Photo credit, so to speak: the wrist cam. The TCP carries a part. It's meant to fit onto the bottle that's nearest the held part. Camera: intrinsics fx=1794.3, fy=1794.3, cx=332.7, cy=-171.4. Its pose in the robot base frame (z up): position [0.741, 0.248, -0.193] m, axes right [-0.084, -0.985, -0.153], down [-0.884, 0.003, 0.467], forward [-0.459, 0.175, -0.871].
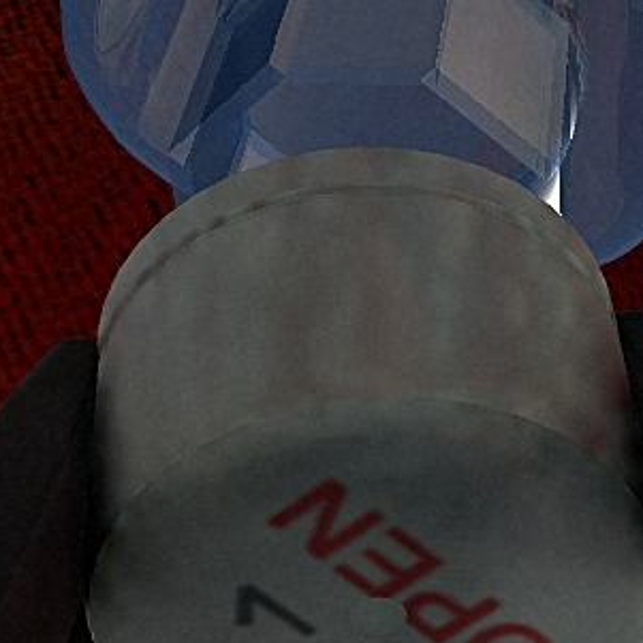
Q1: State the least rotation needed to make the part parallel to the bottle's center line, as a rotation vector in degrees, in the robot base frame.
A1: [-12, 1, 0]

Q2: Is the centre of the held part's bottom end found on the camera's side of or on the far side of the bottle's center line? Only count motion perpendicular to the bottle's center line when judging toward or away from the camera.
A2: Far side

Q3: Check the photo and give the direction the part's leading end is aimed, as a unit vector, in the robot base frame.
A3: [0.02, 0.20, -0.98]

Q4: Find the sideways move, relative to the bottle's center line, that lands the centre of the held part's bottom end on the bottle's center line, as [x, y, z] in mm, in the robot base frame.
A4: [4.8, -0.1, 0.0]

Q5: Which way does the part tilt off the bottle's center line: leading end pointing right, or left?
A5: Left

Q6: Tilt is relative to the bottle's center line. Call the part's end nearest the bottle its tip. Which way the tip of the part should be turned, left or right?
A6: It should be turned to the right.

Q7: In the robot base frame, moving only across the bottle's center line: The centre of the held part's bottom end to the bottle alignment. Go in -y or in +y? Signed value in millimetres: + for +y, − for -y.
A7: 0

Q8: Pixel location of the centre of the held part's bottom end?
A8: (356, 346)

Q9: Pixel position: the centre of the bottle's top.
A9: (365, 224)

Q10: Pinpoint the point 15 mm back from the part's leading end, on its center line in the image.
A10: (372, 544)

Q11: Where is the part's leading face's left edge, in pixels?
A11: (98, 327)

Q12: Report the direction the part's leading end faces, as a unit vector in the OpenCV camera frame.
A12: [-0.05, -0.48, 0.88]

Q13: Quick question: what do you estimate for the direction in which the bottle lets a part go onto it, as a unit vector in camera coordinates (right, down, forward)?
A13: [0.15, -0.47, 0.87]

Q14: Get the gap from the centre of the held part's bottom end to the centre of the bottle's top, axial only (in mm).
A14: 6 mm

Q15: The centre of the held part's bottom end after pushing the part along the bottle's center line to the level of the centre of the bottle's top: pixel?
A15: (368, 282)

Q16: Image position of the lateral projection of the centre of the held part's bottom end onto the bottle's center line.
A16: (352, 286)
